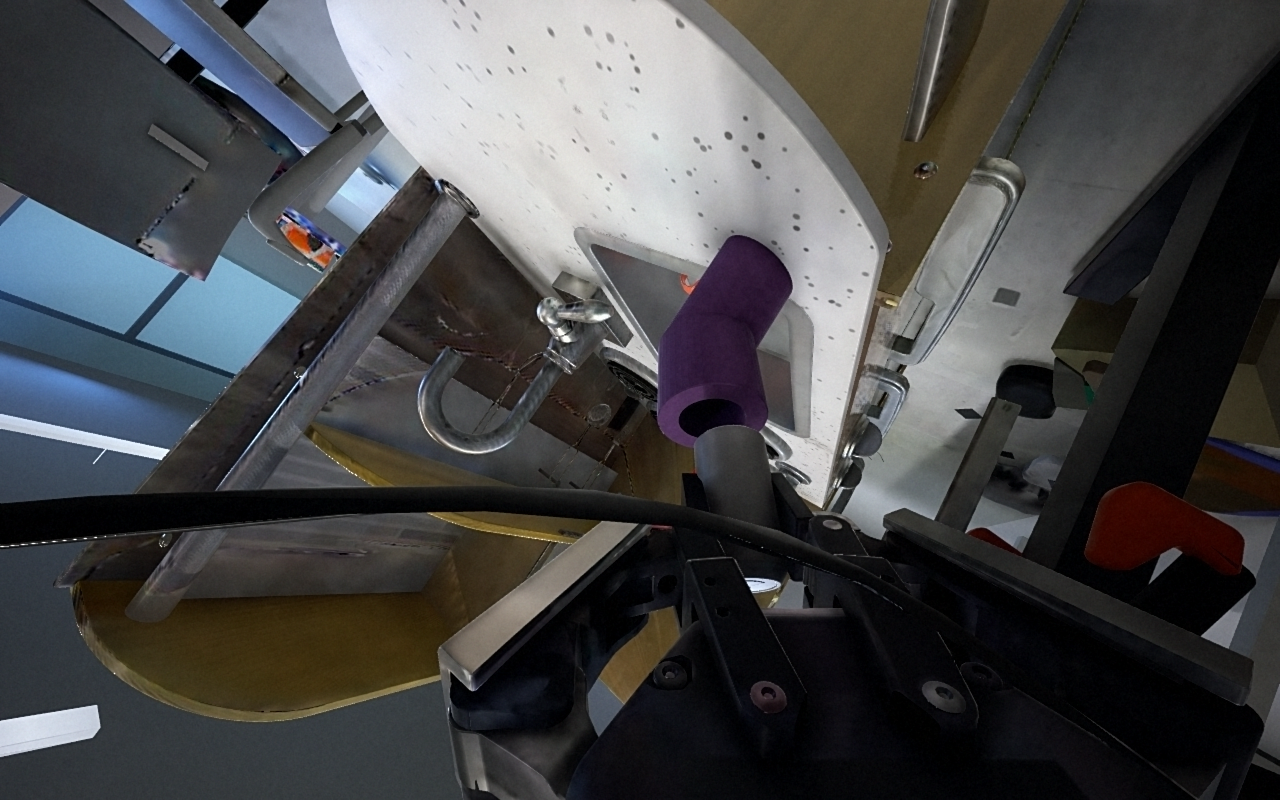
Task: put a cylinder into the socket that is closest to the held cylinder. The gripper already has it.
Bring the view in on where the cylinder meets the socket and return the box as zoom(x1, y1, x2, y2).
zoom(580, 320, 880, 620)
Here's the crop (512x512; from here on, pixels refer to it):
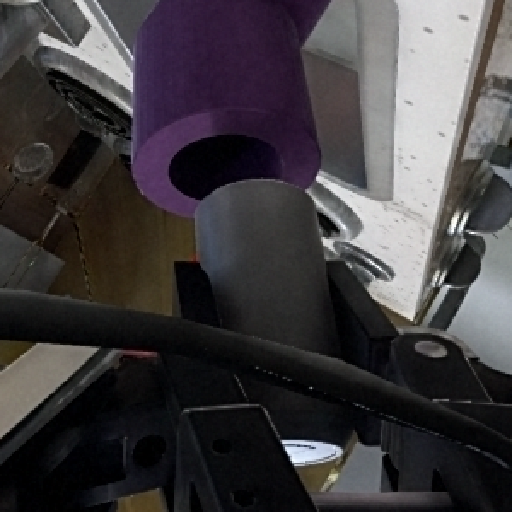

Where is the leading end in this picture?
x=253, y=205

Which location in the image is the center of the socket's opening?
x=225, y=170

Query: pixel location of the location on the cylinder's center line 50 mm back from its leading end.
x=280, y=430

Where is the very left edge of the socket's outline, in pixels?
x=168, y=175

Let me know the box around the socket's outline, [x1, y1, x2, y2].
[168, 134, 283, 203]

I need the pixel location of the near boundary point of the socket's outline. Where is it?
x=221, y=134

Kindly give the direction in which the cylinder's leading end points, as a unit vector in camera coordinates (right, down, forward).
[0.01, -0.81, 0.58]

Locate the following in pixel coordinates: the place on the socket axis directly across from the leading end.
x=229, y=215

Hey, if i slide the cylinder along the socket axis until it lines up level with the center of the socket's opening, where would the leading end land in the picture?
x=247, y=160

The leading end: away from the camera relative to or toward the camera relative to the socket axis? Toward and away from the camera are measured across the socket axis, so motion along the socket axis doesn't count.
toward

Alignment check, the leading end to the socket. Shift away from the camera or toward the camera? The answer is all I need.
away

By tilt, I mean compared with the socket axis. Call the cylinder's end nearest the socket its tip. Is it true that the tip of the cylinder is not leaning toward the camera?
No

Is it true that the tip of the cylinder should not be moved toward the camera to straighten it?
Yes
